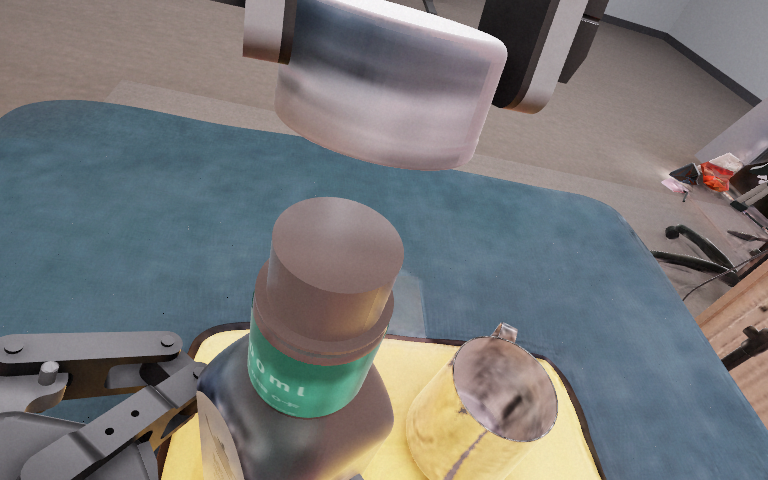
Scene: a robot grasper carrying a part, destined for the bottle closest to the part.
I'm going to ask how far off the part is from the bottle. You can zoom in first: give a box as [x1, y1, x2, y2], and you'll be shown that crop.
[180, 0, 630, 450]
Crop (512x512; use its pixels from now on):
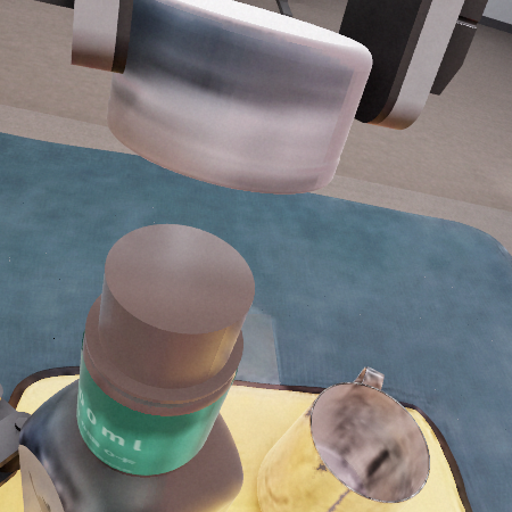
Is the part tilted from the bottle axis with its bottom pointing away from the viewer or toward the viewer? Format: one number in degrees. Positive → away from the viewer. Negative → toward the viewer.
-11
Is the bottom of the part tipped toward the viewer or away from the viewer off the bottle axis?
toward
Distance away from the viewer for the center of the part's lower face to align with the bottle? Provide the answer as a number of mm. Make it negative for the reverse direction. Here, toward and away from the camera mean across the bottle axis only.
-2.4
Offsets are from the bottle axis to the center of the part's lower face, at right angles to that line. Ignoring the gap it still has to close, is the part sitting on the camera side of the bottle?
No
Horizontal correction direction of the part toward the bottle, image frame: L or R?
L
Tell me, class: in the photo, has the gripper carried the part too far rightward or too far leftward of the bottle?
It has carried it too far rightward.
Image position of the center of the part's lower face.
(222, 144)
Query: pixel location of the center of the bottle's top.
(182, 273)
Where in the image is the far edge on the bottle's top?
(195, 227)
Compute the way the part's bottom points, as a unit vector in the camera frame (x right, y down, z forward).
[-0.24, 0.82, 0.51]
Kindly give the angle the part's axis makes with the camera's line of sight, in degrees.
73
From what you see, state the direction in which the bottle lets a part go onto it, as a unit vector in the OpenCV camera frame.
[-0.26, 0.70, 0.67]
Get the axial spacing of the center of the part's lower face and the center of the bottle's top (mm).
29.9
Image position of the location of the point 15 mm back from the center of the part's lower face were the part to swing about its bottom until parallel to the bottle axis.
(247, 58)
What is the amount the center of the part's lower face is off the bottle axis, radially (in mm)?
2.5
